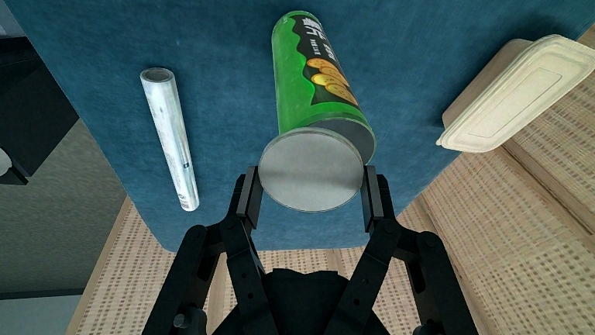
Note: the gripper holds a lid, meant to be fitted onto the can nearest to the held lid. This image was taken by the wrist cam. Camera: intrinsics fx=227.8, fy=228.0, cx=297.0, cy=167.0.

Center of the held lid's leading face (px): (310, 171)
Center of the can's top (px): (328, 156)
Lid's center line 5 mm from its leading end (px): (310, 176)
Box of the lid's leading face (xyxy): [260, 126, 362, 205]
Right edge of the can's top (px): (376, 145)
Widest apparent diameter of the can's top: 98 px
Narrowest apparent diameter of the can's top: 64 px
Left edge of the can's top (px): (281, 167)
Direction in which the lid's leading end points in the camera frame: [0.08, -0.63, 0.77]
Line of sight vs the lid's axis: 40 degrees
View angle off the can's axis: 49 degrees
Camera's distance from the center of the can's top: 16.2 cm
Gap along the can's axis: 9.3 mm
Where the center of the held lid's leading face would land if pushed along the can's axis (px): (308, 161)
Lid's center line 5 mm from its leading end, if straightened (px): (311, 177)
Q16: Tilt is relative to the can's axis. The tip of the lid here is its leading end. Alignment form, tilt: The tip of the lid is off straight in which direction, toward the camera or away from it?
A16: The tip is off straight by 13° away from the camera.
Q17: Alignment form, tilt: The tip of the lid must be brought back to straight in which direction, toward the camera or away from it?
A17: The tip must be brought back 13° toward the camera.
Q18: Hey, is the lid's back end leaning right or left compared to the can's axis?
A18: Left
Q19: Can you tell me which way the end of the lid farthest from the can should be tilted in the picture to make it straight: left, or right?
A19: Right
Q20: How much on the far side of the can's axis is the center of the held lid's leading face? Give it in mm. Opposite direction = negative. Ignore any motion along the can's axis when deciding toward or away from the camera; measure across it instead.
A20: 0.6
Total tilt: 15 degrees
